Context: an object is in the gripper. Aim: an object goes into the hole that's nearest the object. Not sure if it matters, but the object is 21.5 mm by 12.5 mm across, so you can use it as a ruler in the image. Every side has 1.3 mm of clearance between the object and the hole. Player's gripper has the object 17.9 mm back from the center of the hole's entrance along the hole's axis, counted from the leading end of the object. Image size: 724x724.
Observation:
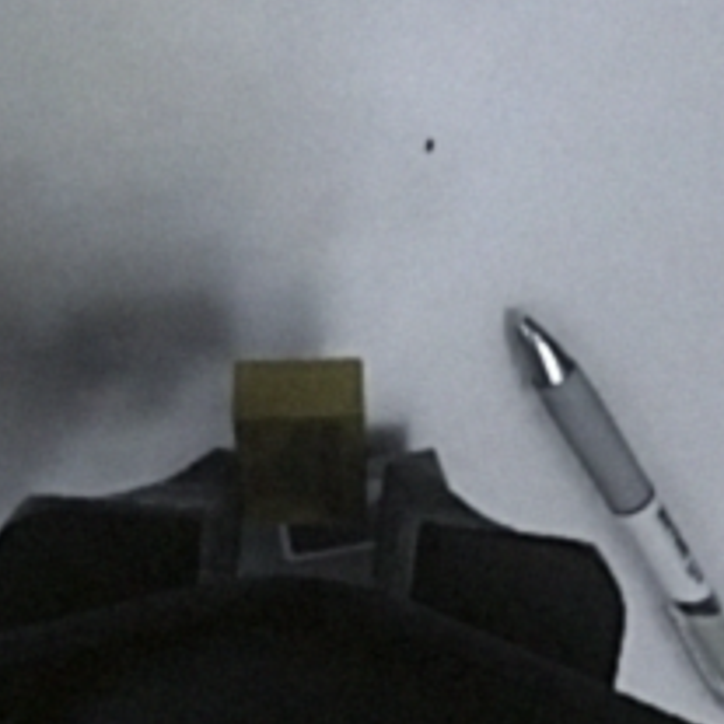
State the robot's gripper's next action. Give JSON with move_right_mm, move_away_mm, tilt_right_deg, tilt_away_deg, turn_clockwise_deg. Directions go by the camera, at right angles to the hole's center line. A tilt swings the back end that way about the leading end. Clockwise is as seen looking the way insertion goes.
{"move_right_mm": 7.3, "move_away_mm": 10.2, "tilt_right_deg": 0, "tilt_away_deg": 9, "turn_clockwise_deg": -9}

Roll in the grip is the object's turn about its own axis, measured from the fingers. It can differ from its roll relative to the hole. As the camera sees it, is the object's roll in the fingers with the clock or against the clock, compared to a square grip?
against the clock

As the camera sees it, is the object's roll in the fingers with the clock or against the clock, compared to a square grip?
against the clock

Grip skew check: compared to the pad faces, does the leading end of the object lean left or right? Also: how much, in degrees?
Right, 5°

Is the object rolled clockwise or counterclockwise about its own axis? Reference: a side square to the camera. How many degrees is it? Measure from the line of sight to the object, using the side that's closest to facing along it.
Clockwise, 2°
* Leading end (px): (306, 496)
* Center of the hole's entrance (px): (345, 517)
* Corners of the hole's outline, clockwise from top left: (280, 498), (394, 480), (412, 535), (292, 556)
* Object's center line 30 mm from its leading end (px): (299, 395)
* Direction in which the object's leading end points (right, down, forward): [0.03, 0.68, 0.73]
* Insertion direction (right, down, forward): [0.04, 0.79, 0.61]
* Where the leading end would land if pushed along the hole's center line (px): (310, 559)
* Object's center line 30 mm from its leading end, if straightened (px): (298, 373)
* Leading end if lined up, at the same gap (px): (343, 454)
